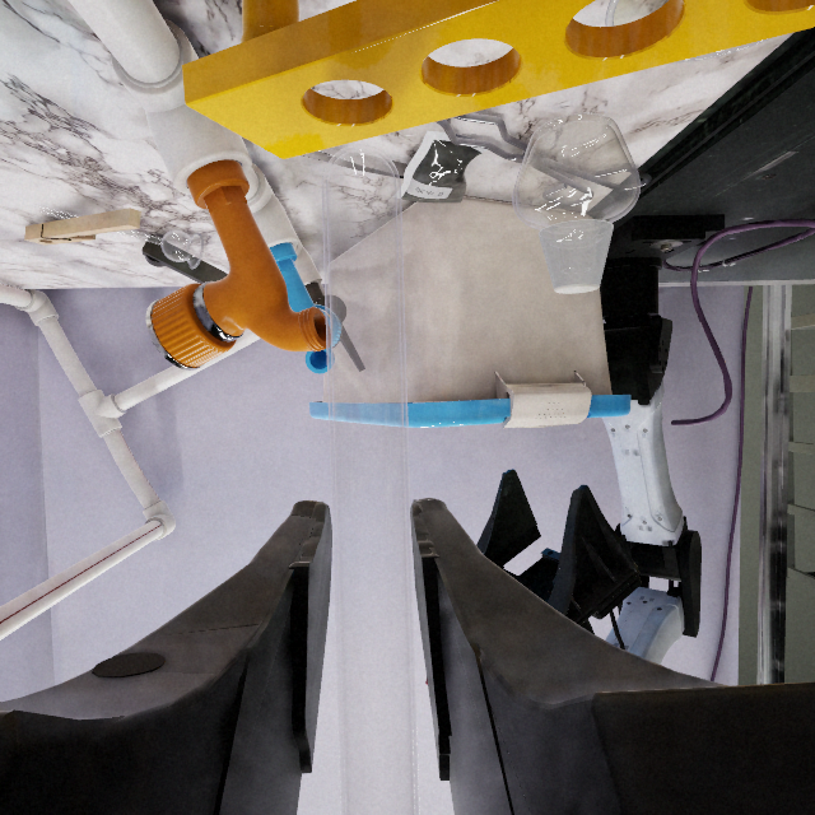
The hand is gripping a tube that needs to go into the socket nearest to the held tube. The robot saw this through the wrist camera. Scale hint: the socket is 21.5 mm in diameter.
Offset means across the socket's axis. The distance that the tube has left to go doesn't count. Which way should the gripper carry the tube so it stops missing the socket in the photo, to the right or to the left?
It should carry it to the left.
